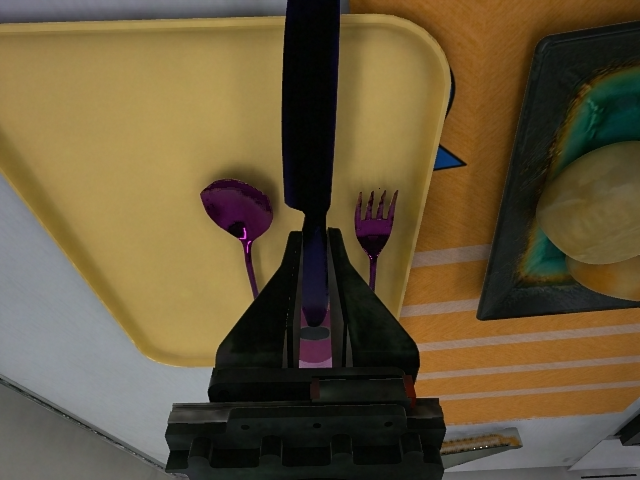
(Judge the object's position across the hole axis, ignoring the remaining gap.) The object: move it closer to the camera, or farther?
Closer
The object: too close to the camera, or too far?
Too far
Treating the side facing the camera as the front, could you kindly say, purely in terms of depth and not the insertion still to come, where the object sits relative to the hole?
Behind it
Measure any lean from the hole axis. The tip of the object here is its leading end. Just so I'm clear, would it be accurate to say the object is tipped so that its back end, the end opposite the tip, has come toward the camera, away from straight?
No
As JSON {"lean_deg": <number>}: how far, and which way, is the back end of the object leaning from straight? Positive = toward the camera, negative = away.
{"lean_deg": -9}
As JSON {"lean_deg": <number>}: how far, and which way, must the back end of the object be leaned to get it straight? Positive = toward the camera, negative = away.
{"lean_deg": 9}
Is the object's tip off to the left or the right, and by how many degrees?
The left, 3°
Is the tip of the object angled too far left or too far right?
Too far left
